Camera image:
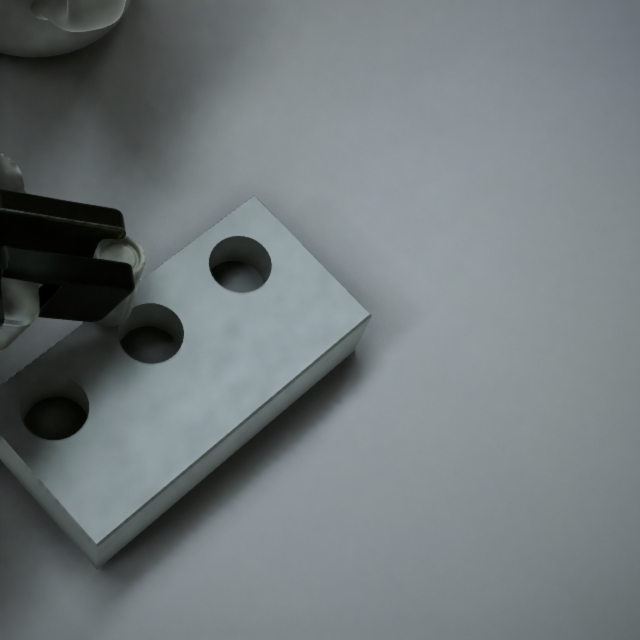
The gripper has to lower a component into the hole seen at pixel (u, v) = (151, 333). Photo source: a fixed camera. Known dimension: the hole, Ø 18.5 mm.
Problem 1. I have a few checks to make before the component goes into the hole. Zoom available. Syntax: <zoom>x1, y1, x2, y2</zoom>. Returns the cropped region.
<zoom>0, 140, 300, 440</zoom>
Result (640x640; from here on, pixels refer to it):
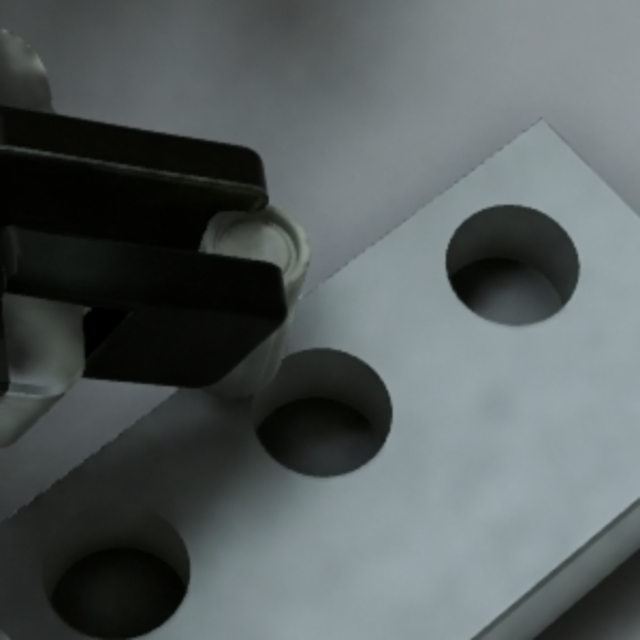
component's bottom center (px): (227, 351)
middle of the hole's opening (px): (322, 412)
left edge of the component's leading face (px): (172, 344)
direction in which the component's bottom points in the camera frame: [-0.28, 0.45, 0.85]
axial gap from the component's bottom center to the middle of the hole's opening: 1.2 mm
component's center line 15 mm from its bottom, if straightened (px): (228, 303)
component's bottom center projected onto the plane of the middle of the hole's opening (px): (227, 354)
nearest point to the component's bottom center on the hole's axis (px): (322, 408)

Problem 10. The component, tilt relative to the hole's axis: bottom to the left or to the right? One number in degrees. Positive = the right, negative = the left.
-7

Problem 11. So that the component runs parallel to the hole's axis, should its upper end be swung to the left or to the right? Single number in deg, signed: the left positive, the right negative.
7

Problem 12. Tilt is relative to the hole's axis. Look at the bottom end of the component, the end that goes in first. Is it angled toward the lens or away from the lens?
toward

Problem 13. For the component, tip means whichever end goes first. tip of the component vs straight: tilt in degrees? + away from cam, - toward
-4°

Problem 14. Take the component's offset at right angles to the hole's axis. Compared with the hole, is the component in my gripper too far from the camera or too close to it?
It's too far from the camera.

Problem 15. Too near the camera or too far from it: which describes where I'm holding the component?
Too far from it.
